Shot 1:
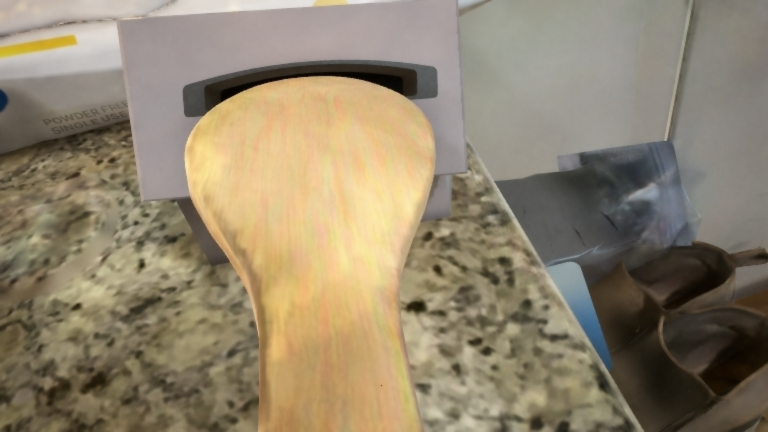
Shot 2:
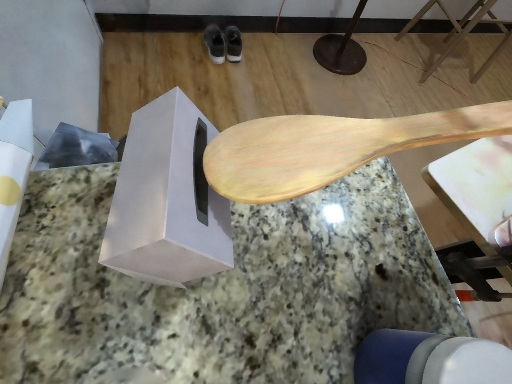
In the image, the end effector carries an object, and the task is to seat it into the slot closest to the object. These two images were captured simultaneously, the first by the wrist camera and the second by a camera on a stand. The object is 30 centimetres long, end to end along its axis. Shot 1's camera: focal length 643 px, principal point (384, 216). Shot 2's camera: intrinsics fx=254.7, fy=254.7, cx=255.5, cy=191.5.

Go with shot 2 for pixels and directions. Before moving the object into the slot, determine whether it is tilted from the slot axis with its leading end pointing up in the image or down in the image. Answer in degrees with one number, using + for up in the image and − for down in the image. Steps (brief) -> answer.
Leading end at (203, 164)
50 mm back along its center line: (288, 152)
If it were straight, that would be at (282, 127)
The difference has a component of 26.2 px down in the image
At about 1.84 px/mm, that's 26.2 / 1.84 = 14.2 mm
Its tail end leans asin(14.2 / 50) = 16° that way, so its leading end points up in the image
Final answer: 16

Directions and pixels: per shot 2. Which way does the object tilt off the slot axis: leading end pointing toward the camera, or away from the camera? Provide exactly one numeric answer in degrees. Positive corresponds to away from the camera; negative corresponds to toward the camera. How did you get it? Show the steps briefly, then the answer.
If it were straight, the object would be seen about 62° from end-on
It's seen about 79° from end-on
Its tail end leans 79 - 62 = 17° away from the camera, so its leading end points toward the camera
Final answer: -17
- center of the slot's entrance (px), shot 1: (311, 84)
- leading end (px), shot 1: (305, 83)
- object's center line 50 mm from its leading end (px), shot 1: (310, 157)
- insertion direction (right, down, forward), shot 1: [-0.10, -0.15, 0.98]
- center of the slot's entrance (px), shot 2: (200, 163)
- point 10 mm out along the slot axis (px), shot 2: (214, 156)
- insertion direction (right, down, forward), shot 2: [-0.88, 0.34, 0.33]
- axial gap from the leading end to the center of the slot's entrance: 2.1 mm
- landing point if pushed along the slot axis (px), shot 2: (200, 165)
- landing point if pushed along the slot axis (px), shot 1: (305, 83)
